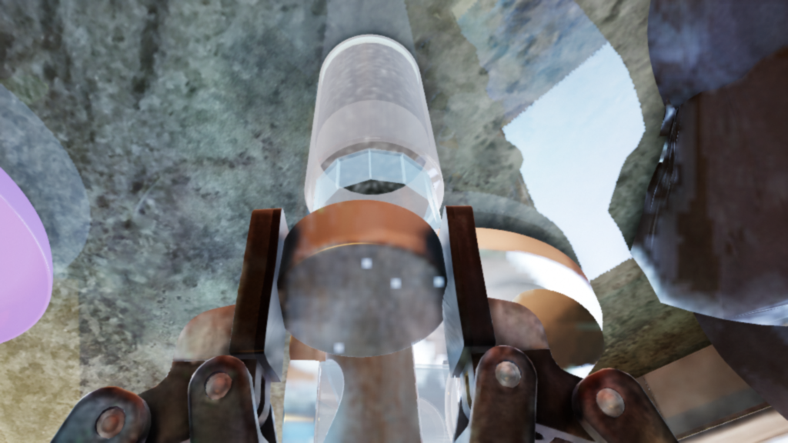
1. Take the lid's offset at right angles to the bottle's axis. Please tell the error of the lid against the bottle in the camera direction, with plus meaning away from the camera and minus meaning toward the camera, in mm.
+1.4 mm
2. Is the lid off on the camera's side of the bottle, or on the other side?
the other side
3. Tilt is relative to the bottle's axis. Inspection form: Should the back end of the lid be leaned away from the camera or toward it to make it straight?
The back end should be leaned 2° away from the camera.
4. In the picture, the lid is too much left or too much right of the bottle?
Too much left
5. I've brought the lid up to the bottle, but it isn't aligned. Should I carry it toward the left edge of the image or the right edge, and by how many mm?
The right edge, 3.9 mm
